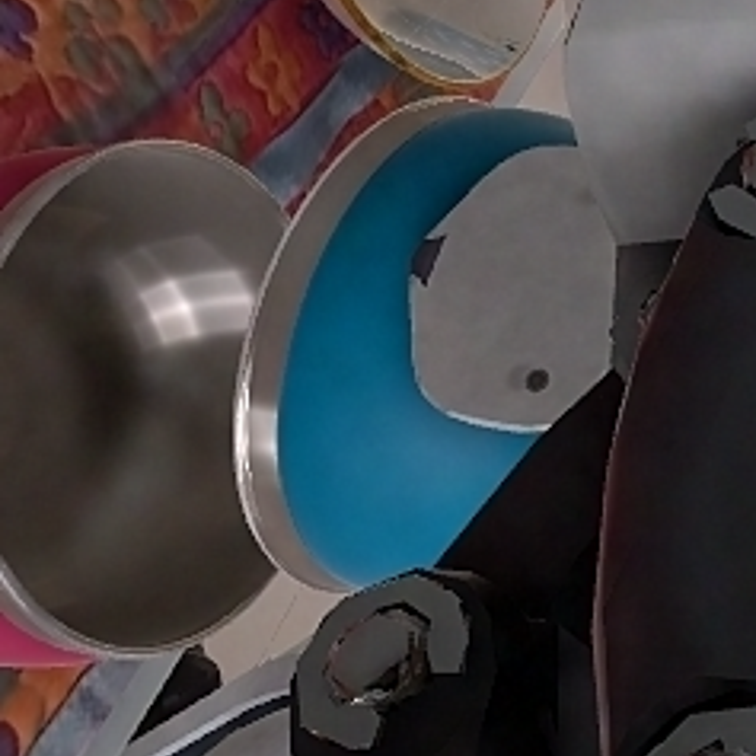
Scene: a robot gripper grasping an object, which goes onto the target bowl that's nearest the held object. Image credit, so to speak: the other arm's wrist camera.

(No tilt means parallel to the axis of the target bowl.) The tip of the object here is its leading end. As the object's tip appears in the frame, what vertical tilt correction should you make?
Tip tilted down
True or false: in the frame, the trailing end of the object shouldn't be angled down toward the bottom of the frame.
True
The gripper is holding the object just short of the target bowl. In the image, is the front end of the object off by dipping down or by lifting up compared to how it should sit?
up
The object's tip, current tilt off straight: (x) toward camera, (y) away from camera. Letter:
y
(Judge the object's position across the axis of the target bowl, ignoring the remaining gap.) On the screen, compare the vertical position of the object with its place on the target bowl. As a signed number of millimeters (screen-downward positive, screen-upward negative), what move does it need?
+7.5 mm
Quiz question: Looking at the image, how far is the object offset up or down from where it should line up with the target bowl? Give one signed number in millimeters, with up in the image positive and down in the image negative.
+7.5 mm
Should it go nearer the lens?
Yes
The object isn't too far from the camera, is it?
Yes, it is.
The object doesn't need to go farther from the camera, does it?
No, it doesn't.
